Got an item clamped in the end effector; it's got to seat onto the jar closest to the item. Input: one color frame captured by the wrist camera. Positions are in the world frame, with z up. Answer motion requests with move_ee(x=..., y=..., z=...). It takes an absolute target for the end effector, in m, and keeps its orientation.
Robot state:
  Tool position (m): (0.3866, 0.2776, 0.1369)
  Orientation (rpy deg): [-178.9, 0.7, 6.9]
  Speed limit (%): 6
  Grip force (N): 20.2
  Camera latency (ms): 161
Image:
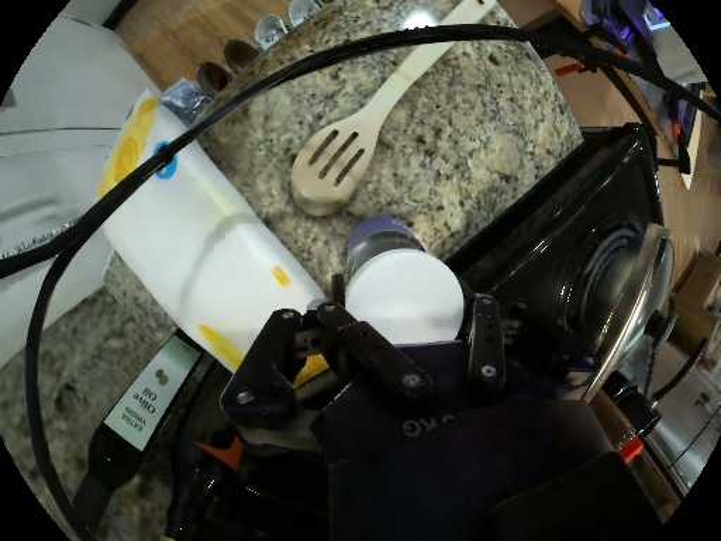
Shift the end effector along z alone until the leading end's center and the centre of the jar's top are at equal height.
move_ee(x=0.3866, y=0.2776, z=0.0918)
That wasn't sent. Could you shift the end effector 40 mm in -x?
move_ee(x=0.3466, y=0.2776, z=0.1369)
